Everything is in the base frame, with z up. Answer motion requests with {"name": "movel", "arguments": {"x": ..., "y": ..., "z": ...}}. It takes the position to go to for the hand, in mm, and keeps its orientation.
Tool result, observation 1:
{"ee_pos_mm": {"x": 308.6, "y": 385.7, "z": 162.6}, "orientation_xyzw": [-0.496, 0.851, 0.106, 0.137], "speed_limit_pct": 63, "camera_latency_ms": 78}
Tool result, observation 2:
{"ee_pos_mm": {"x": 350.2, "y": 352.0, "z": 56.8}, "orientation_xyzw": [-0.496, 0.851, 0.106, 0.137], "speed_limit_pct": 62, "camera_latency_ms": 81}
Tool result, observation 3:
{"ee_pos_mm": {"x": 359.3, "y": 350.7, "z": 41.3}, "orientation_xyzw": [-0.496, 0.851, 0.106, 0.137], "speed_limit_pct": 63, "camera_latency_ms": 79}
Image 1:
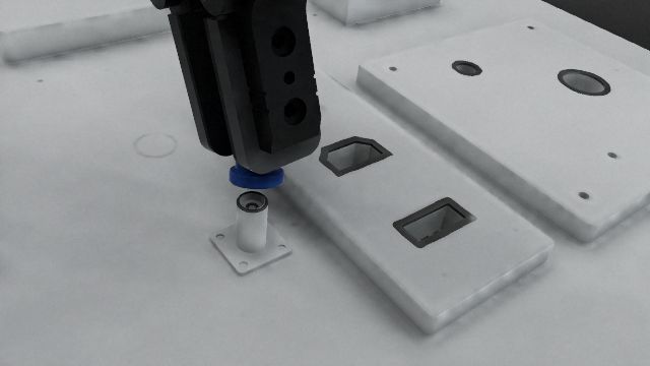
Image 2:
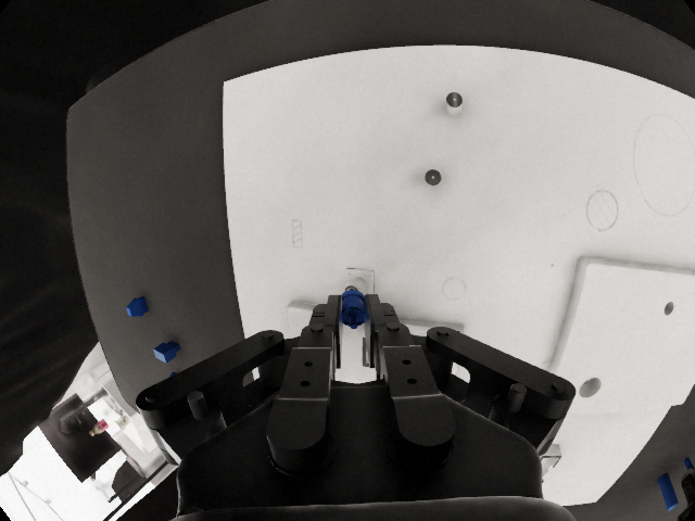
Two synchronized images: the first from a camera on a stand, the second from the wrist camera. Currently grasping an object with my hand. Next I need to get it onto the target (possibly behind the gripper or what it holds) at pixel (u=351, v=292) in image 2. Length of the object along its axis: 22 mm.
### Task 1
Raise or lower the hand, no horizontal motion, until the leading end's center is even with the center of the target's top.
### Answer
{"name": "movel", "arguments": {"x": 359.3, "y": 350.7, "z": 37.2}}

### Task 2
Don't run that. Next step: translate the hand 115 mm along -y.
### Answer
{"name": "movel", "arguments": {"x": 359.3, "y": 235.7, "z": 41.3}}
